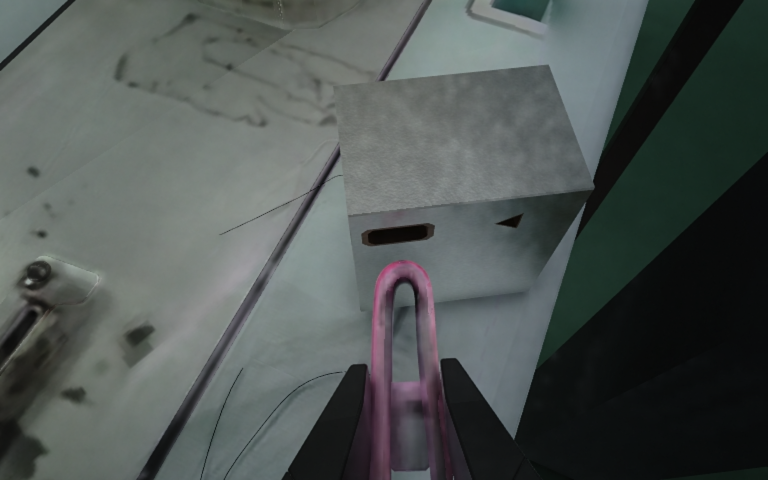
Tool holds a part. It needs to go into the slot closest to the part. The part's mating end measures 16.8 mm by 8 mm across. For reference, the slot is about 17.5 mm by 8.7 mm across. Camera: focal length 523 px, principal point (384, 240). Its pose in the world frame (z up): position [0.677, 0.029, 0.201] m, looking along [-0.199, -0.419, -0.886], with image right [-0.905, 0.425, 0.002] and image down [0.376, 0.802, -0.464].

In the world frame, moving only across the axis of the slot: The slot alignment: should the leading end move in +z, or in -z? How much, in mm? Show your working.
Move right ≈ 0.0 mm, along [-0.95, 0.30, 0.10]
Move away from the camera ≈ -1.6 mm, along [-0.10, 0.03, -0.99]
z: 0.0 × 0.1 + -1.6 × -0.99 = 1.6 mm
So: +z, 1.6 mm
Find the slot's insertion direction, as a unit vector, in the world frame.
[-0.31, -0.95, 0.00]
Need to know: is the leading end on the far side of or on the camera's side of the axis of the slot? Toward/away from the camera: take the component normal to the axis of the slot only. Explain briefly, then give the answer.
Leading end at (402, 264), slot at (398, 235)
Gap along the axis ≈ 8.6 mm
Pushed straight in, it lands at (398, 237)
Its miss has a component of 2.5 px away from the camera
Scale that way ≈ 1.59 px/mm
Offset = 2.5 / 1.59 = 1.6 mm
So: Far side
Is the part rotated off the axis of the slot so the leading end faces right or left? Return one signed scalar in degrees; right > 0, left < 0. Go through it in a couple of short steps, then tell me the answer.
Leading end at (402, 264)
50 mm back along its center line: (409, 451)
If it were straight, that would be at (432, 451)
The difference has a component of 22.3 px left
At about 4.2 px/mm, that's 22.3 / 4.2 = 5.3 mm
Its rear end leans asin(5.3 / 50) = 6° that way, so its leading end points right
So: +6
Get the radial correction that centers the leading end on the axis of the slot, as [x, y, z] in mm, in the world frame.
[0.1, 0.0, 1.6]
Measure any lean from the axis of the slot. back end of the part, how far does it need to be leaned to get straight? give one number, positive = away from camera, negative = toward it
+4°
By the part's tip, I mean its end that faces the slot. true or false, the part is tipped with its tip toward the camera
false
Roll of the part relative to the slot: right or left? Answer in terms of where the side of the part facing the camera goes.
Left
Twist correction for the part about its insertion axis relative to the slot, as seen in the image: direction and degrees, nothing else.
clockwise 5°
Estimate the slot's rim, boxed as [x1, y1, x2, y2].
[367, 225, 428, 244]
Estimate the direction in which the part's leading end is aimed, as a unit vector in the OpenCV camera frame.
[-0.02, -0.86, 0.51]
